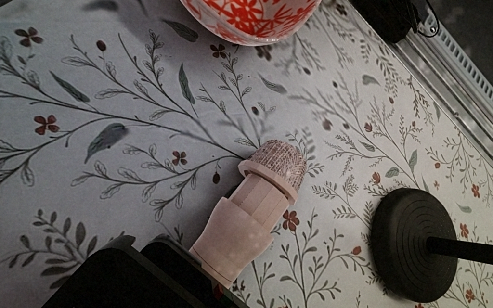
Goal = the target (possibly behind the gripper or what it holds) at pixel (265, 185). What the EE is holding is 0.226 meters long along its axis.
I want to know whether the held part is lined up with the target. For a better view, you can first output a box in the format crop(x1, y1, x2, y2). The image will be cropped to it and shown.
crop(180, 148, 340, 308)
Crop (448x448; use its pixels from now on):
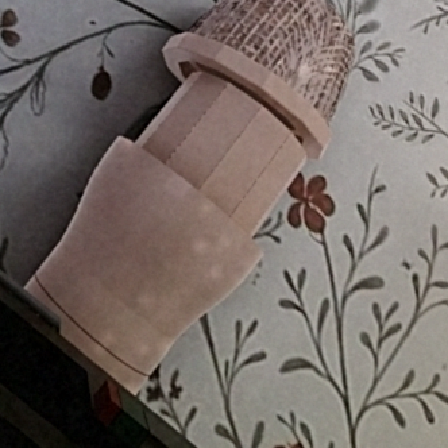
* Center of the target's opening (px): [239, 105]
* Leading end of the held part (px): [247, 117]
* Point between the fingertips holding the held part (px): [23, 393]
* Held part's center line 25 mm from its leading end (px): [188, 195]
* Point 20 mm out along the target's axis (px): [197, 167]
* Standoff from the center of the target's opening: 3 mm
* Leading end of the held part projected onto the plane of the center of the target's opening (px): [253, 109]
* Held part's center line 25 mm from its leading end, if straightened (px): [193, 199]
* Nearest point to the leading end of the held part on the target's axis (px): [234, 113]
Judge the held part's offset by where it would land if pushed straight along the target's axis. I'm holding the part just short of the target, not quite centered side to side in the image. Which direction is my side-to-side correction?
Leftward.
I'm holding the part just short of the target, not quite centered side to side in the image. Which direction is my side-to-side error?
Rightward.
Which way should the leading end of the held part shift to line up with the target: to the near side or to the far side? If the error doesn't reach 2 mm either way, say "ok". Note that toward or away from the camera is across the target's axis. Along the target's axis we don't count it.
Far side
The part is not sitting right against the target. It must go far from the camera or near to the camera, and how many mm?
Far from the camera, by 5 mm.
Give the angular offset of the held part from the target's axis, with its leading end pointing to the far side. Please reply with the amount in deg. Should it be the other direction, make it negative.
0
